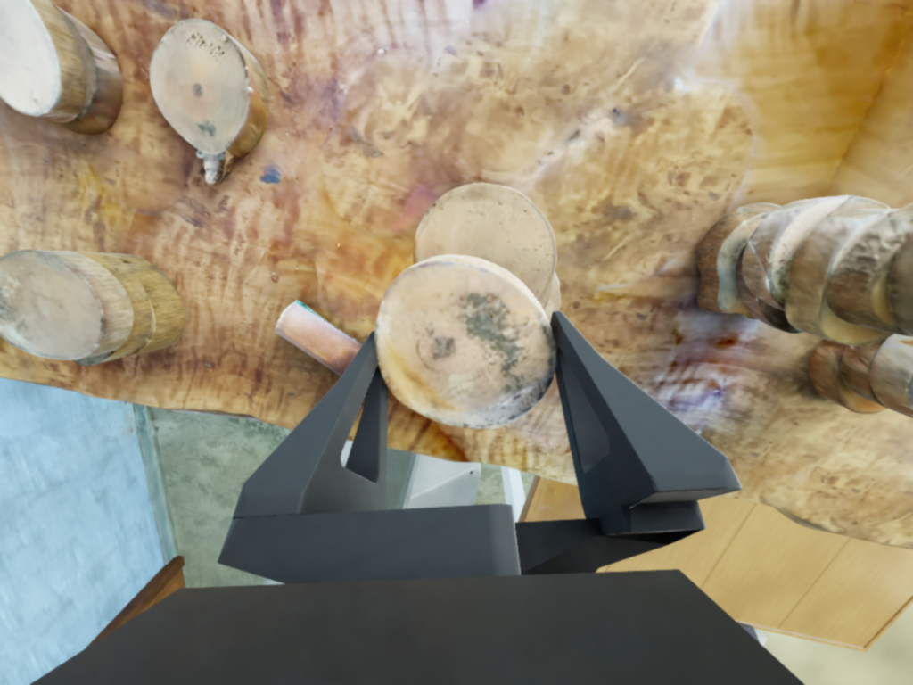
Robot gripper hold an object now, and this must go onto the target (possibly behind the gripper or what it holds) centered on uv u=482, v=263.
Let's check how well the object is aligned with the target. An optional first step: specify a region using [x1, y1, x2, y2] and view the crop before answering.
[310, 100, 730, 520]
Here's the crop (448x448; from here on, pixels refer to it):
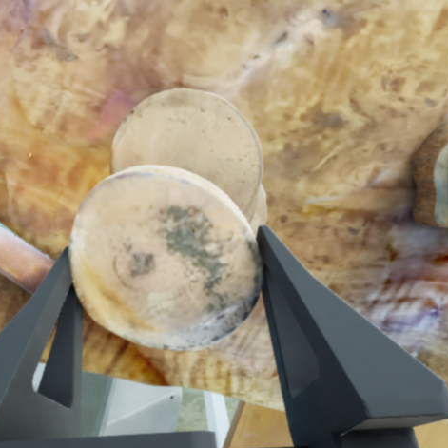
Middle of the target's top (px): (183, 174)
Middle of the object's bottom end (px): (169, 249)
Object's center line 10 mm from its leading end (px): (170, 256)
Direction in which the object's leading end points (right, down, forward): [0.03, -0.35, 0.94]
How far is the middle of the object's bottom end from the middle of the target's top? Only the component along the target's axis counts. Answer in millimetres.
Hard to tell when looking along the axis: roughly 13 to 31 mm. A look from the side would help.
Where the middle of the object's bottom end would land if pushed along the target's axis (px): (170, 239)
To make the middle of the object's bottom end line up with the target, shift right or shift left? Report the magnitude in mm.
5.8 mm right
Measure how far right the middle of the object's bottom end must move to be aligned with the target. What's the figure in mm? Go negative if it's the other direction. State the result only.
5.8
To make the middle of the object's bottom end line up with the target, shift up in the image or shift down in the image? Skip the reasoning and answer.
Up
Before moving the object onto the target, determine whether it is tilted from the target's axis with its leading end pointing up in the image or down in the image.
Up
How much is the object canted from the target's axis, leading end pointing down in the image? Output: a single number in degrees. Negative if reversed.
-2.9
